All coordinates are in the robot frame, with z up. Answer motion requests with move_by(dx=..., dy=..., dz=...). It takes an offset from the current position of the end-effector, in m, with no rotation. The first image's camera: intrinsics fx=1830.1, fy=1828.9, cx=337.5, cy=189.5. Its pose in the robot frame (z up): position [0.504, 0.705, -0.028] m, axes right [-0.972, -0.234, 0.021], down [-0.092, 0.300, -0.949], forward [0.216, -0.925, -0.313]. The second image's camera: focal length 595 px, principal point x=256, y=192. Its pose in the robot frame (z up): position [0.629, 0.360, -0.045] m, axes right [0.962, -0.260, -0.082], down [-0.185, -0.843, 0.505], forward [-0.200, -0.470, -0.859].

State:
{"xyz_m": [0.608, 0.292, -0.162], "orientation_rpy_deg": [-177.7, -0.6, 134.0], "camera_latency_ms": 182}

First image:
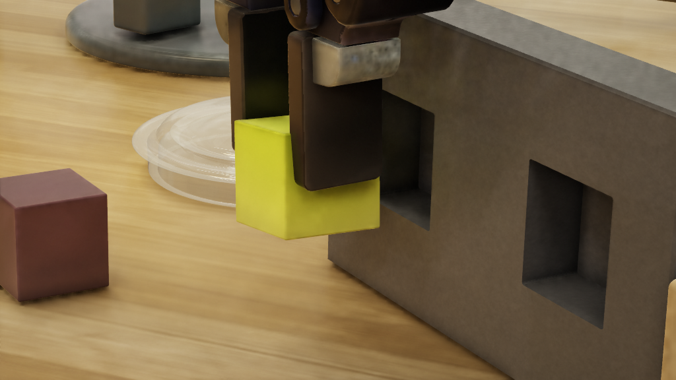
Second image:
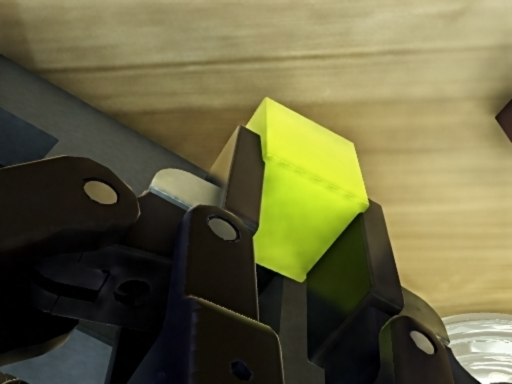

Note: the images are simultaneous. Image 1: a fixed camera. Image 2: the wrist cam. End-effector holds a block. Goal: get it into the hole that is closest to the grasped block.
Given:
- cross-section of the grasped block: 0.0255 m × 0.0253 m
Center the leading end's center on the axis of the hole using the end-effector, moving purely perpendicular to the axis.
move_by(dx=0.002, dy=-0.002, dz=0.000)
